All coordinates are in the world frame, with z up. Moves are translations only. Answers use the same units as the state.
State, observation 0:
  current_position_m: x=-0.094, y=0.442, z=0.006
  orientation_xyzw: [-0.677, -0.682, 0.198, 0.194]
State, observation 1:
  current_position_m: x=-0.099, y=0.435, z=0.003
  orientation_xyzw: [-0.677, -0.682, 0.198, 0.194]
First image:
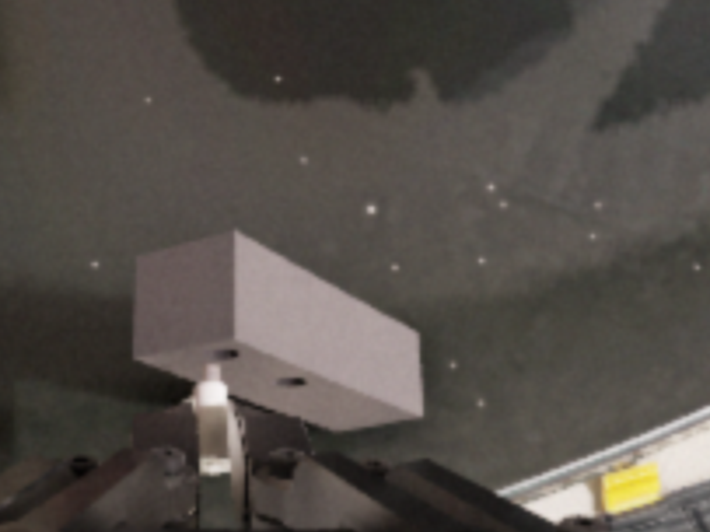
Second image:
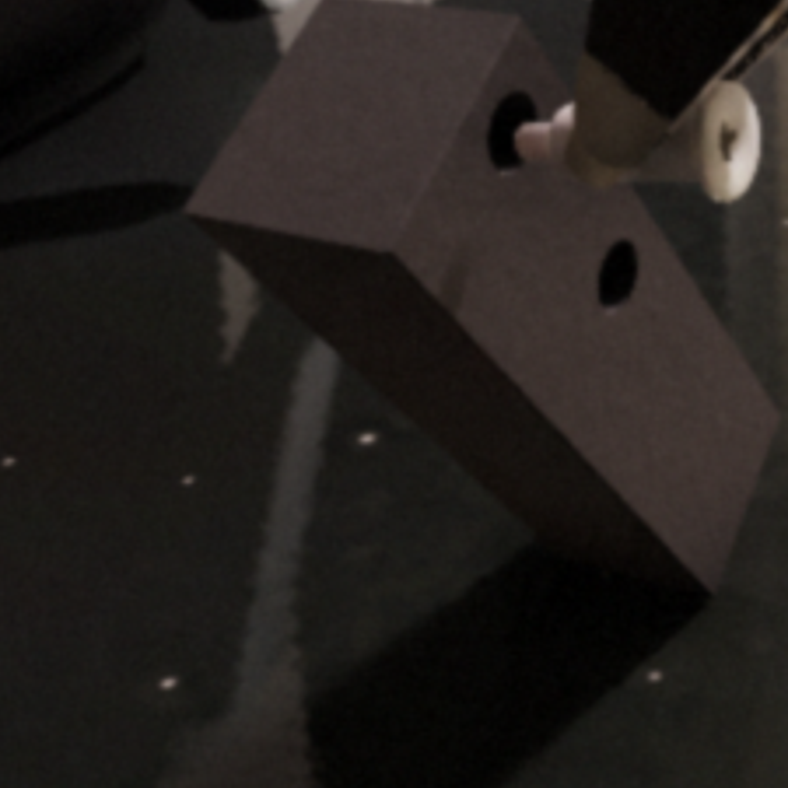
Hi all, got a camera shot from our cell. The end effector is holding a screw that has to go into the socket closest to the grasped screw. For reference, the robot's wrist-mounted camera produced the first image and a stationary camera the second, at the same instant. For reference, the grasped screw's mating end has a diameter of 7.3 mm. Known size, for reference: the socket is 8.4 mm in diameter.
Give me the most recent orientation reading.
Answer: [-0.677, -0.682, 0.198, 0.194]

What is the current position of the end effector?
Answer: x=-0.099, y=0.435, z=0.003

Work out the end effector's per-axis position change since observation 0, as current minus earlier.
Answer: x=-0.005, y=-0.007, z=-0.003
